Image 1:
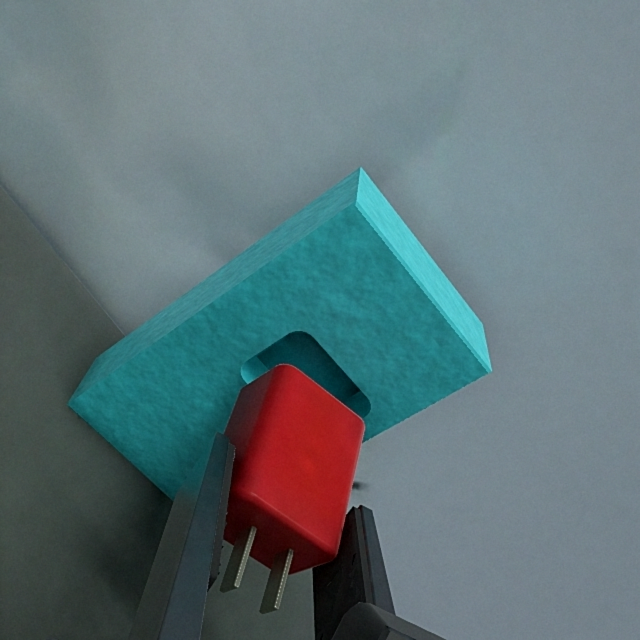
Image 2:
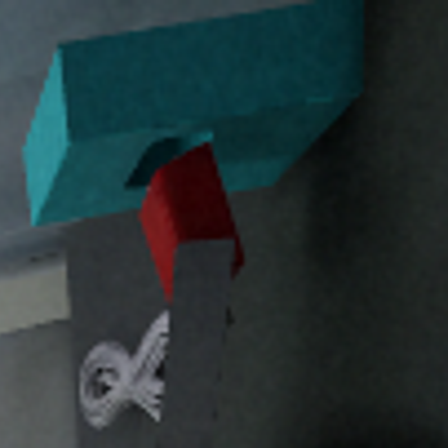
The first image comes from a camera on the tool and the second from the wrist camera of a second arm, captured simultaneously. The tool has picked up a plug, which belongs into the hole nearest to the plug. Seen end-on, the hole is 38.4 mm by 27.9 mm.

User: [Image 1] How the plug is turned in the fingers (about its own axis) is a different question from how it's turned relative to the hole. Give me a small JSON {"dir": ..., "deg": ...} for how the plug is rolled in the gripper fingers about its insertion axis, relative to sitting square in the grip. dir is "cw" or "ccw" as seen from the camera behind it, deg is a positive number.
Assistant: {"dir": "cw", "deg": 12}
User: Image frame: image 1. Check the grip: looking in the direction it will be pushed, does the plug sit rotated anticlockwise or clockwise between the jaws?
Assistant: It sits rotated clockwise between the jaws.
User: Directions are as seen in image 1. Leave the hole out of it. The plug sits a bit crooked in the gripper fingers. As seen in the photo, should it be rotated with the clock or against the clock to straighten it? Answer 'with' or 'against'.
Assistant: against
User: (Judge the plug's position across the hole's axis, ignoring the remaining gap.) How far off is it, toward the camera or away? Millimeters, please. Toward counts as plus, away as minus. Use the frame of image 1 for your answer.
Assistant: -1.8 mm
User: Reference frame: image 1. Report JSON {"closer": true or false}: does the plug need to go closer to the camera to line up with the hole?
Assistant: {"closer": true}
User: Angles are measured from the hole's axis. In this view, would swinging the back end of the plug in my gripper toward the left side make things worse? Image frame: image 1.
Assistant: Yes
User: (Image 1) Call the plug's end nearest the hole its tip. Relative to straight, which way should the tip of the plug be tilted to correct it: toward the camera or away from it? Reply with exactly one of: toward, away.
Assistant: away
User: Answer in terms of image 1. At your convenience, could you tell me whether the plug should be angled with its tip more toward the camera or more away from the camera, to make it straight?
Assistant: Away
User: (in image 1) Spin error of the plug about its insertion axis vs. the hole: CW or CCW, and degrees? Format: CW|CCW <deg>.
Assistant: CCW 7
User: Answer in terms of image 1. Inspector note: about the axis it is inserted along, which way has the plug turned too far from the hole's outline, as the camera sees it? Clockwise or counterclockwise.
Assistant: counterclockwise
